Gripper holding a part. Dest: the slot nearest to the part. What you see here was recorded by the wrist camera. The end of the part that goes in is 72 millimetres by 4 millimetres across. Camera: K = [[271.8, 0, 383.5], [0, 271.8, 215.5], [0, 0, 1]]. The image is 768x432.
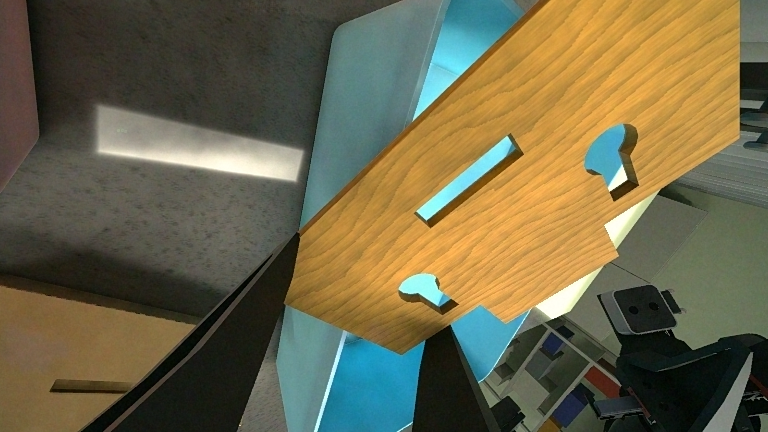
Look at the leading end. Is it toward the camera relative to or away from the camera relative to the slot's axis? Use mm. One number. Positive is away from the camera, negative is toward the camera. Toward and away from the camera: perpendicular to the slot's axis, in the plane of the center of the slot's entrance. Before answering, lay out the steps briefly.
Leading end at [338, 323], slot at [152, 388]
Gap along the axis ≈ 114.2 mm
Pushed straight in, it lands at [159, 386]
Its miss has a component of 6.8 px away from the camera
Scale that way ≈ 2.47 px/mm
Offset = 6.8 / 2.47 = 2.8 mm
Answer: 2.8

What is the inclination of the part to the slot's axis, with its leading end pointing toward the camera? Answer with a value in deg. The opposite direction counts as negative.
-3

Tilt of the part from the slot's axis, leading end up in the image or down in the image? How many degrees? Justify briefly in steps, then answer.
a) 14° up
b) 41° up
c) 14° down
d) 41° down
Leading end at [338, 323]
50 mm back along its center line: [445, 242]
If it were straight, that would be at [467, 278]
The difference has a component of 40.9 px up in the image
At about 3.31 px/mm, that's 40.9 / 3.31 = 12.4 mm
Its tail end leans asin(12.4 / 50) = 14° that way, so its leading end points down in the image
Answer: c

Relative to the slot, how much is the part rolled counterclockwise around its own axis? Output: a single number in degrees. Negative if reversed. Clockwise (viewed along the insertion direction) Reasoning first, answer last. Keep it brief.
Across its leading end, its midline runs from [248, 283] to [400, 351]
Matched to the slot, that would run from [244, 304] to [395, 335]
So it's rolled about 12° clockwise
Answer: -12
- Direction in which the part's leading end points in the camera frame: [-0.73, 0.63, 0.29]
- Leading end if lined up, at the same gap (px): [333, 325]
